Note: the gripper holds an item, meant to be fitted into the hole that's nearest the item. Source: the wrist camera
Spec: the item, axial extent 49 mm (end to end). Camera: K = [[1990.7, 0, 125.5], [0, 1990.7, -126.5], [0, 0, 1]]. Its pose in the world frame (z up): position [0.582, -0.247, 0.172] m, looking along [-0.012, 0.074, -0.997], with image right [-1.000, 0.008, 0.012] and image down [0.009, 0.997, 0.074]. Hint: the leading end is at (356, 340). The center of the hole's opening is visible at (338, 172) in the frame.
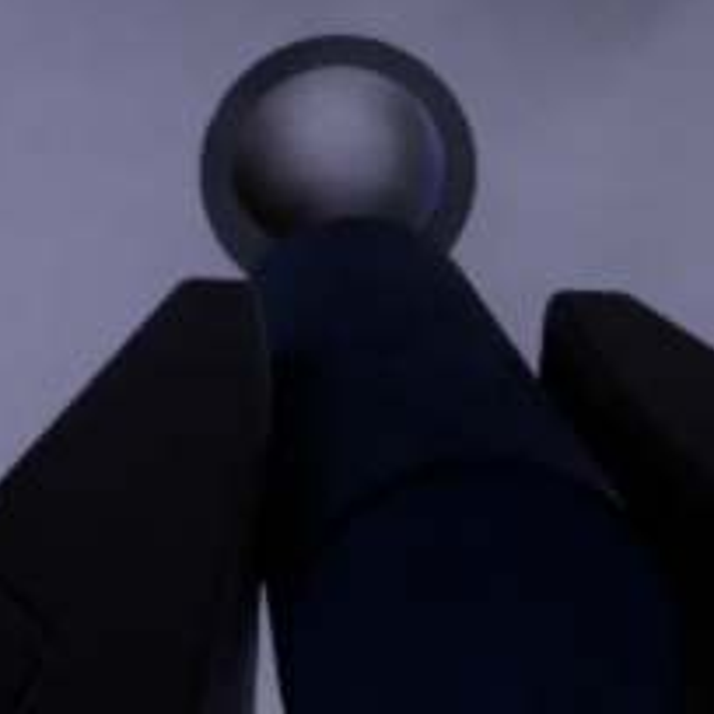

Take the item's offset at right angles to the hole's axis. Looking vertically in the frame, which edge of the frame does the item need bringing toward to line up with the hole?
The top edge
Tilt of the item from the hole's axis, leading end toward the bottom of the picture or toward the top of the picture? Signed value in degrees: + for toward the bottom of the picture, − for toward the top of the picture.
3
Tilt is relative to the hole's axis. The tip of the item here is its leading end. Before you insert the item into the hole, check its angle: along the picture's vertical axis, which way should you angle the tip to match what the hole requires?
Up
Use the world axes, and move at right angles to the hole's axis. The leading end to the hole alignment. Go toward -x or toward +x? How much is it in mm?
2.7 mm -x
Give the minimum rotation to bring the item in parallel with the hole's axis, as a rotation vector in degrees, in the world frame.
[-3, -1, 0]
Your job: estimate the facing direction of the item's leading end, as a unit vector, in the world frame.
[-0.03, 0.05, -1.00]
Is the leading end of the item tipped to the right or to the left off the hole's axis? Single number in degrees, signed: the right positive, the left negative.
1
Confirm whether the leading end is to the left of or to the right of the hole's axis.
left
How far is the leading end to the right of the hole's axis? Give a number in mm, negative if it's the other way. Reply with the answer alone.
-2.7
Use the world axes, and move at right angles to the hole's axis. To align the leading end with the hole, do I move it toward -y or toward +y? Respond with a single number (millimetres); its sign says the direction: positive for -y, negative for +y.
3.5
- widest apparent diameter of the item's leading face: 254 px
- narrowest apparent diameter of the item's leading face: 250 px
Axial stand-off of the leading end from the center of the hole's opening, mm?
Hard to tell when looking along the axis: probably 18 to 36 mm. A side view would help.
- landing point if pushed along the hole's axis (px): (304, 215)
